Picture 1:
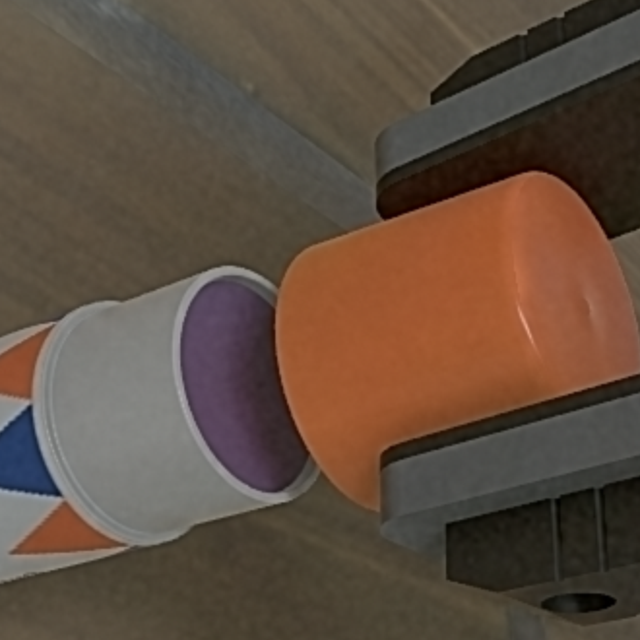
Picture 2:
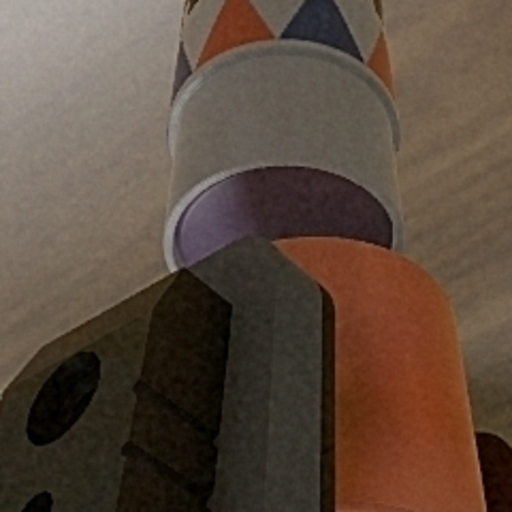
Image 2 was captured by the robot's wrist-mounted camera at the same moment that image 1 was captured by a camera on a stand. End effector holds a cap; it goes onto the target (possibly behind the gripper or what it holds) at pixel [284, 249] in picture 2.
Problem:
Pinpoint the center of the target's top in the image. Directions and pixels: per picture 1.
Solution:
[258, 382]
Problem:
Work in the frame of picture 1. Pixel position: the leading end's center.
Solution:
[359, 377]
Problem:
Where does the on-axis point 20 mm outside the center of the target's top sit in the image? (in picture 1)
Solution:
[420, 332]
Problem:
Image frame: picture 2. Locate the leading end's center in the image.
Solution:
[312, 339]
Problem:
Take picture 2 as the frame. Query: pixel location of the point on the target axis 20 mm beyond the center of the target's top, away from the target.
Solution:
[285, 418]
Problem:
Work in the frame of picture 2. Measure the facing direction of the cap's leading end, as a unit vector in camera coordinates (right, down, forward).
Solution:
[-0.05, -0.61, 0.79]
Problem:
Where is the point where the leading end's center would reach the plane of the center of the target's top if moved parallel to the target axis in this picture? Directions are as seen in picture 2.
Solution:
[309, 250]
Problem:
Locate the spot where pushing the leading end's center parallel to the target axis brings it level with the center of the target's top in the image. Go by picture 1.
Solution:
[269, 404]
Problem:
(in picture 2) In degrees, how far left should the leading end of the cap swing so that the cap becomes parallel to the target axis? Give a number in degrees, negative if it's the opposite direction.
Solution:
-0.3
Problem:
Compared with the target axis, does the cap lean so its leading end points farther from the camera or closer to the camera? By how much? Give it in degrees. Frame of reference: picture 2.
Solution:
Farther, 2.0°
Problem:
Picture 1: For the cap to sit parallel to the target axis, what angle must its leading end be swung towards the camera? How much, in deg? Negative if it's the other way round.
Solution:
-1.9
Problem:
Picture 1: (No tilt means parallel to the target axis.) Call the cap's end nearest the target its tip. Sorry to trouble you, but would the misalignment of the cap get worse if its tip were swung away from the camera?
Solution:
No
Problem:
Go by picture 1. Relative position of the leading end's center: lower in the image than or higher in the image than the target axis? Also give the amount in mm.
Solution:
Lower, 2.4 mm
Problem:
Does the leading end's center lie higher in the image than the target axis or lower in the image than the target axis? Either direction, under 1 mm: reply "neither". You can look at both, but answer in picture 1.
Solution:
Lower
